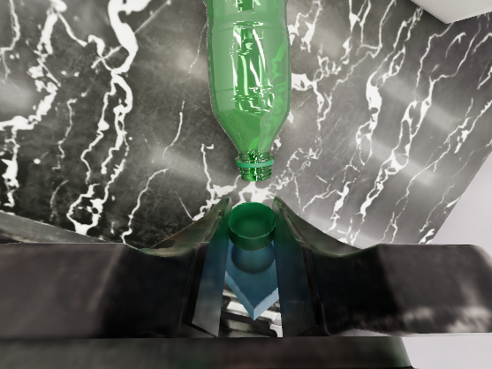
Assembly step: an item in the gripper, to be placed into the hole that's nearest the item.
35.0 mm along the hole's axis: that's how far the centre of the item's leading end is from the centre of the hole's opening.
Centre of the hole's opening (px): (253, 252)
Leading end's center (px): (251, 232)
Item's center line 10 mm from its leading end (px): (252, 221)
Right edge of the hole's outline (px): (275, 252)
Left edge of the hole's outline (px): (230, 253)
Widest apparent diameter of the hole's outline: 45 px
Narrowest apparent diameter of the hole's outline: 38 px
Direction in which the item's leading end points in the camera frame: [-0.04, 0.78, 0.63]
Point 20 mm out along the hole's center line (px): (253, 235)
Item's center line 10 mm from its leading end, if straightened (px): (251, 221)
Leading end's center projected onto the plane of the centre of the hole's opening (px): (252, 263)

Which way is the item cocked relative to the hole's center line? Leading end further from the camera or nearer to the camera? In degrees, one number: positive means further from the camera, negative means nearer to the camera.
2

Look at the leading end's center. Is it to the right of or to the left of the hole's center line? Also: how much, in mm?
Left, 0.8 mm

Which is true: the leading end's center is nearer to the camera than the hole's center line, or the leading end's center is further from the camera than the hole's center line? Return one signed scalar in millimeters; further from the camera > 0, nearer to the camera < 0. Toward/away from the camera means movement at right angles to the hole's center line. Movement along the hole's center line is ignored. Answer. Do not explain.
-9.4

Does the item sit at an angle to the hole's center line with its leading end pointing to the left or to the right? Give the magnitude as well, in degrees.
Left, 1°
